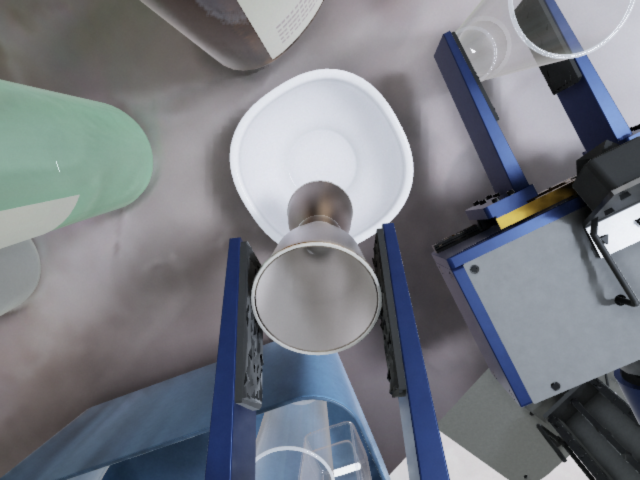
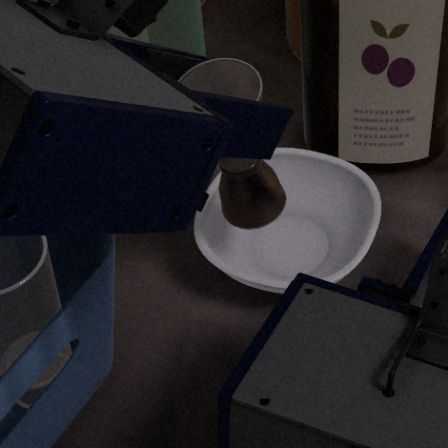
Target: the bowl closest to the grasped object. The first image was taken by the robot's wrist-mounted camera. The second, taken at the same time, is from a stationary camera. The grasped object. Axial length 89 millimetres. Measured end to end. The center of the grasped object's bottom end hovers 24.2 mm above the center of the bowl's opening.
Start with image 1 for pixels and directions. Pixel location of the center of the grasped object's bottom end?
(320, 212)
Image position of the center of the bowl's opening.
(321, 167)
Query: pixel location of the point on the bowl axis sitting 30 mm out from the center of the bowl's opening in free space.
(321, 170)
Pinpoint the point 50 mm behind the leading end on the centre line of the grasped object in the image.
(320, 252)
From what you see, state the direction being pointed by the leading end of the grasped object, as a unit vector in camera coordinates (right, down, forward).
[0.00, -0.40, 0.92]
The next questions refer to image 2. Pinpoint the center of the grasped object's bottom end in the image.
(254, 202)
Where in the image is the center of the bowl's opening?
(288, 212)
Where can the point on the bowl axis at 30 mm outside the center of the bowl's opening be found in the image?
(287, 175)
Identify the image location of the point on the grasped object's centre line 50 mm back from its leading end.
(234, 145)
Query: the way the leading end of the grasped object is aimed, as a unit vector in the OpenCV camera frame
[0.08, 0.61, 0.79]
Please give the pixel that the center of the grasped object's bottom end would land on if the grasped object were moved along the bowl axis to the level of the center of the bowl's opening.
(256, 231)
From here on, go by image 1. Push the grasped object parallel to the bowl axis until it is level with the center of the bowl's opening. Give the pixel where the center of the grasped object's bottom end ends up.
(320, 205)
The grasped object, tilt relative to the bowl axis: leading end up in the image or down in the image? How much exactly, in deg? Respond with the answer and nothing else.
Up, 10 degrees
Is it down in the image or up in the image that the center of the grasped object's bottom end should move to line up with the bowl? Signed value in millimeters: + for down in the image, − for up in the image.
-22.2
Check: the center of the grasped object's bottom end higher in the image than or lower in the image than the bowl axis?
Lower
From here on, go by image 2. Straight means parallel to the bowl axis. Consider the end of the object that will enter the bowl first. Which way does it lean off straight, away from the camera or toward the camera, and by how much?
Away from the camera, 6°
